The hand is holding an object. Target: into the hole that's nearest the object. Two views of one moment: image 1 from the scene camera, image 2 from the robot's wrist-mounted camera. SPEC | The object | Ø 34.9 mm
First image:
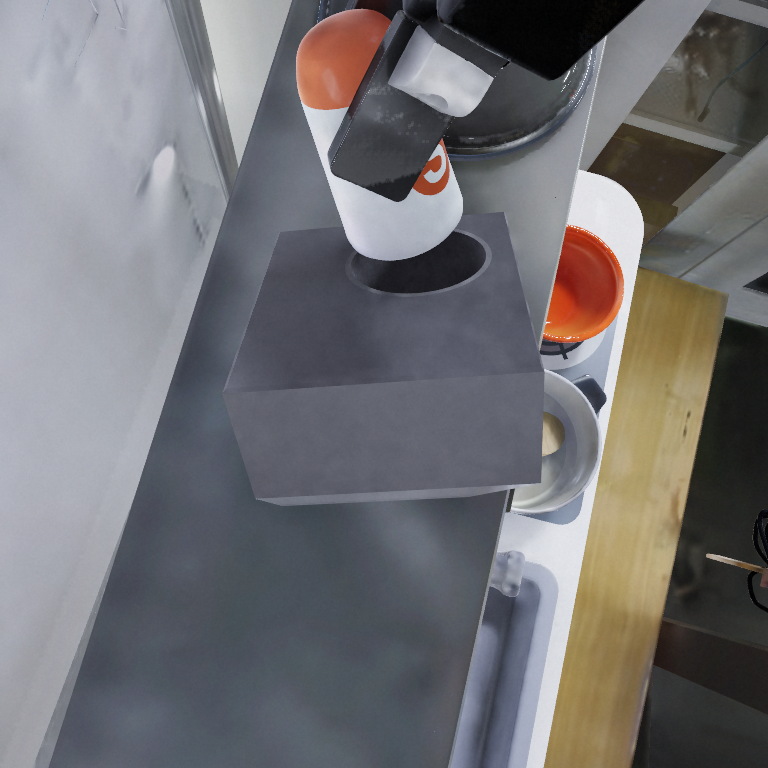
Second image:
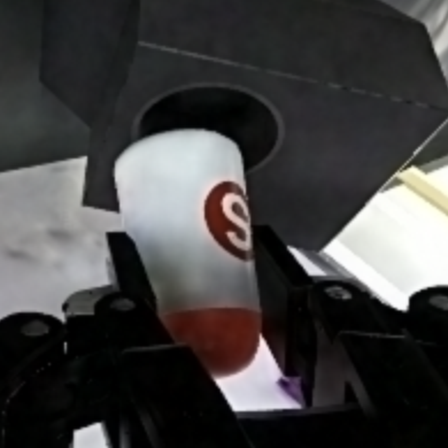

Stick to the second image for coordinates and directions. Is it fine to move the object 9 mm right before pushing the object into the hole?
No. Swing the object's back end 8 deg left and 14 deg closer to the camera, pivoting on its leading end. Then make that move, and slide it straight in.
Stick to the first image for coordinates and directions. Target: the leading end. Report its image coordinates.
(406, 225)
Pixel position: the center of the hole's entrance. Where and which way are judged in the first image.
(417, 258)
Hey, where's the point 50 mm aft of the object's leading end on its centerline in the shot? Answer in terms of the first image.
(350, 61)
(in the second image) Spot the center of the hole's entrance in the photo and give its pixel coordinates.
(206, 136)
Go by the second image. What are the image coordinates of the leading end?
(175, 155)
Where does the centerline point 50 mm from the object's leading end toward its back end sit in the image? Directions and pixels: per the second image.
(202, 337)
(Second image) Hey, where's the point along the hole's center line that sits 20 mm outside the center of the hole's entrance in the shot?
(207, 193)
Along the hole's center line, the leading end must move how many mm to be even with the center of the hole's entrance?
7 mm
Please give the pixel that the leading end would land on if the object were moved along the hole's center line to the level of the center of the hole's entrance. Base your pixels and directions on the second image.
(175, 136)
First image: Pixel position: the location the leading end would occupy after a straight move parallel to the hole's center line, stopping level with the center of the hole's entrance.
(409, 246)
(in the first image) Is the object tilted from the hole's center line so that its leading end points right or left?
Right
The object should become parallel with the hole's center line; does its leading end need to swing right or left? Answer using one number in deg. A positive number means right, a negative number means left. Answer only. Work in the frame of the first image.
-11
